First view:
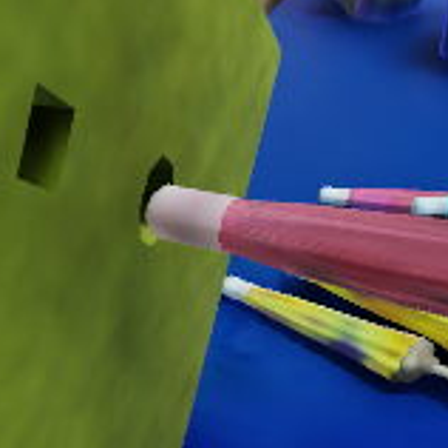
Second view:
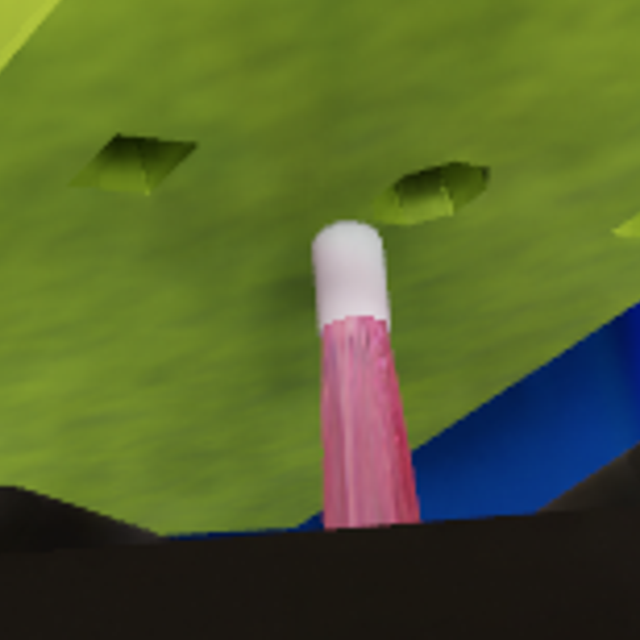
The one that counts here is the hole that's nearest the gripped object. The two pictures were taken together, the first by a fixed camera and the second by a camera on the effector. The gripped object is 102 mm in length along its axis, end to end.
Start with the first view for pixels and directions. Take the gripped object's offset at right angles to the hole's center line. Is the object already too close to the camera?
Yes
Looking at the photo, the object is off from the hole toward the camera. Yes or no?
Yes
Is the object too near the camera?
Yes
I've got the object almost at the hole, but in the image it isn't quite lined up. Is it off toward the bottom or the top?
bottom
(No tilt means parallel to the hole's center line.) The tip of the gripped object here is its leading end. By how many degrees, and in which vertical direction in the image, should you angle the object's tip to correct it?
2° down
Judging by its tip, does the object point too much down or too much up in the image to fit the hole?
up
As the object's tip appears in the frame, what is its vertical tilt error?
Tip tilted up
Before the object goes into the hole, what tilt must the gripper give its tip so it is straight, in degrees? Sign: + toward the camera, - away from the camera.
+12°
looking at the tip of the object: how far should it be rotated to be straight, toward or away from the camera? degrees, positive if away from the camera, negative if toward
-12°
